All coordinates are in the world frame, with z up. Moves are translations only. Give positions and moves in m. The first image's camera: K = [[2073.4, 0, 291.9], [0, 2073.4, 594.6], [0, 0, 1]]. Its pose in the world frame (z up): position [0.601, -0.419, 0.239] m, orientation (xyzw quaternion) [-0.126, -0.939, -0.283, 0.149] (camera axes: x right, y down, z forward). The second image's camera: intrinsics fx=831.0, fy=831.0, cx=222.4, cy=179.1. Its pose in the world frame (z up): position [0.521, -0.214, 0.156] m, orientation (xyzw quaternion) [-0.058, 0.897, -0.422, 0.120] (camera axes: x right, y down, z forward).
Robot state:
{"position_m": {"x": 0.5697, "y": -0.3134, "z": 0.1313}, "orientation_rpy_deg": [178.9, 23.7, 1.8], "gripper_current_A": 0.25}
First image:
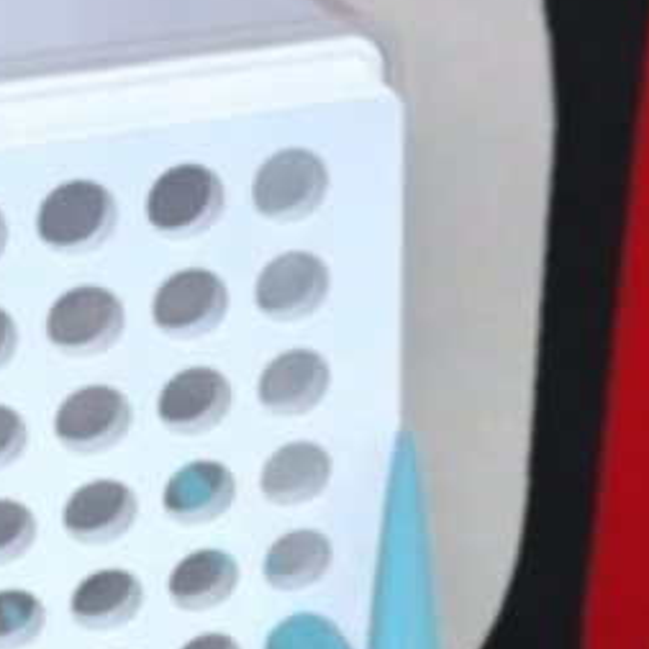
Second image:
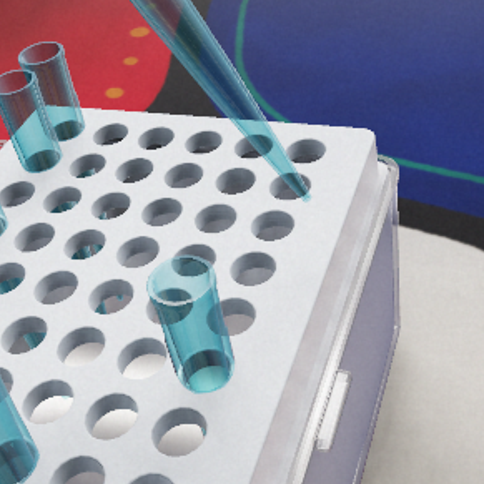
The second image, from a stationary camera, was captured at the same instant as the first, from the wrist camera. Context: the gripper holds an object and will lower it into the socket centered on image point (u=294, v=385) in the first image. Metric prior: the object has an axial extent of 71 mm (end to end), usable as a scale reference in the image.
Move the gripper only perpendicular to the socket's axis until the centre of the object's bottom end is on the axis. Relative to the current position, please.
{"x": 0.0077, "y": -0.0038, "z": 0.0000}

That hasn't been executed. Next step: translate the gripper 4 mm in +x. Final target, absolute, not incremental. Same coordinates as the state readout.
{"x": 0.5737, "y": -0.3134, "z": 0.1313}
